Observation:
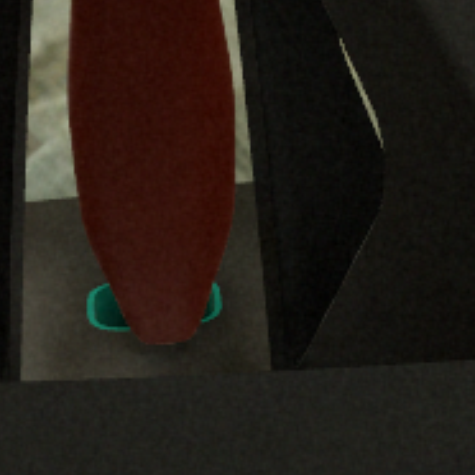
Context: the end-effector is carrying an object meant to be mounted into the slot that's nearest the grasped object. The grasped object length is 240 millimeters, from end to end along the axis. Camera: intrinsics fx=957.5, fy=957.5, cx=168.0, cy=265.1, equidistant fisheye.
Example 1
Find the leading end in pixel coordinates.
(165, 337)

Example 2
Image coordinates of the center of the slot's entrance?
(153, 302)

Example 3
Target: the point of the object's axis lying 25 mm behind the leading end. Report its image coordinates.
(161, 261)

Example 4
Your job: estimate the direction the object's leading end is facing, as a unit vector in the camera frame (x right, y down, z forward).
[0.03, 0.56, 0.83]

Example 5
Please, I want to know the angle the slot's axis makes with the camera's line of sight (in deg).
40

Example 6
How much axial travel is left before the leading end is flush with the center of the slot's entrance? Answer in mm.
3.2 mm

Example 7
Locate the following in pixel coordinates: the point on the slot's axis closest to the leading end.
(153, 292)

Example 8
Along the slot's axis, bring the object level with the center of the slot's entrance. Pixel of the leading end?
(166, 347)

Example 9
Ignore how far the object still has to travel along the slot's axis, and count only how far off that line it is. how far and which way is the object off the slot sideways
1.7 mm right

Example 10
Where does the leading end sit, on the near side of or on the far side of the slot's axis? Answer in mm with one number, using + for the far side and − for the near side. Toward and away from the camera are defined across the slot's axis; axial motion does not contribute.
-11.2

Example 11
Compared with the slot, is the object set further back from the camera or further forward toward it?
Further forward

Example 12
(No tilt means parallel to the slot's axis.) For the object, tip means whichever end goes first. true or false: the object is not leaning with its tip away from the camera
false

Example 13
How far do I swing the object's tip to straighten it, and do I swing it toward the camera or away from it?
8°, toward the camera
